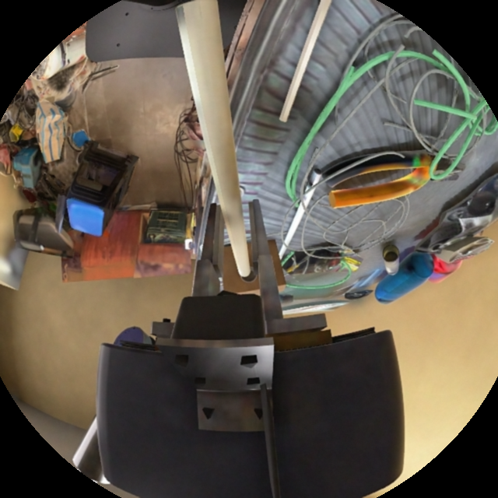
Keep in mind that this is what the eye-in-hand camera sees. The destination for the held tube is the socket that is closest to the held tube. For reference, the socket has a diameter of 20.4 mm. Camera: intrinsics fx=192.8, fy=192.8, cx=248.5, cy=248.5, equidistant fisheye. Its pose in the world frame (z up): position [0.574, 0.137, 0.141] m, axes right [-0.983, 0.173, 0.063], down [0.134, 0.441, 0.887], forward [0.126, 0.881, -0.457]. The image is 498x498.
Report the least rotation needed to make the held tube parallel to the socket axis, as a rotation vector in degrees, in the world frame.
[0, 0, 0]
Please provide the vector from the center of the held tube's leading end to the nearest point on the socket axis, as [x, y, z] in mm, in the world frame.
[-5.1, 0.6, 3.4]
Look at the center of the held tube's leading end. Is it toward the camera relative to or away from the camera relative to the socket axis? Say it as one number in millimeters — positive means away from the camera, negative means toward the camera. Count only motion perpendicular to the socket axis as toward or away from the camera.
3.9
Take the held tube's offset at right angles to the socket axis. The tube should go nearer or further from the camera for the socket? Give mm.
Nearer, 3.9 mm.
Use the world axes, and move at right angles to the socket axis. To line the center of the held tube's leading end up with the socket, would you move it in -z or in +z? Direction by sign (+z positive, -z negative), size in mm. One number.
3.4
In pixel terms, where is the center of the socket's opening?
(248, 274)
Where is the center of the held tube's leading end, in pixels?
(244, 271)
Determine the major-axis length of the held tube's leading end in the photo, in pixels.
11 px
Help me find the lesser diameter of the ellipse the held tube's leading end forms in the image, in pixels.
11 px
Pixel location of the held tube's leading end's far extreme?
(243, 266)
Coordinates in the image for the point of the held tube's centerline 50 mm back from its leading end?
(241, 255)
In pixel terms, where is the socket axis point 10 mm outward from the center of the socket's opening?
(248, 271)
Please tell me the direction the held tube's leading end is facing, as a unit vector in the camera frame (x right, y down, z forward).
[0.05, 0.45, 0.89]
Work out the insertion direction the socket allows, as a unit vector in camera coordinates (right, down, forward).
[0.05, 0.45, 0.89]
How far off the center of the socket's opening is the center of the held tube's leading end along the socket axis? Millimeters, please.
Can't tell exactly from this far: about 0 to 19 mm. A closer look would settle it.
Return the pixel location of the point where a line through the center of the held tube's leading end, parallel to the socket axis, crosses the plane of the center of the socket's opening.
(244, 272)
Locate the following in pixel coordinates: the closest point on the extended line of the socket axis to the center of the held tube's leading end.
(248, 273)
